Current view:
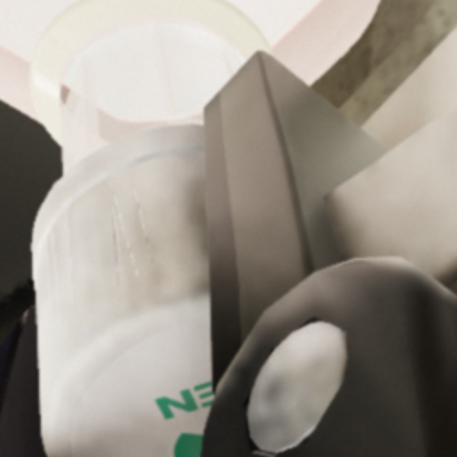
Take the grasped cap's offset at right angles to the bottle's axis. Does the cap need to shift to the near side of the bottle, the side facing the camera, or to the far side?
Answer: far

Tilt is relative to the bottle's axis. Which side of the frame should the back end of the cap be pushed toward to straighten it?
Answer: Left

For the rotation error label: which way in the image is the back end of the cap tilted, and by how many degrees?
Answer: Right, 2°

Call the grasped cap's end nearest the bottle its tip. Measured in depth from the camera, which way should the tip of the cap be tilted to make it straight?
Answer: Toward the camera

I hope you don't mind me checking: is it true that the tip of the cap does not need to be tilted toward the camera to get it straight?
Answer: No

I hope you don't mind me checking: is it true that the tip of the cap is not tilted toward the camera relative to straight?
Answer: Yes
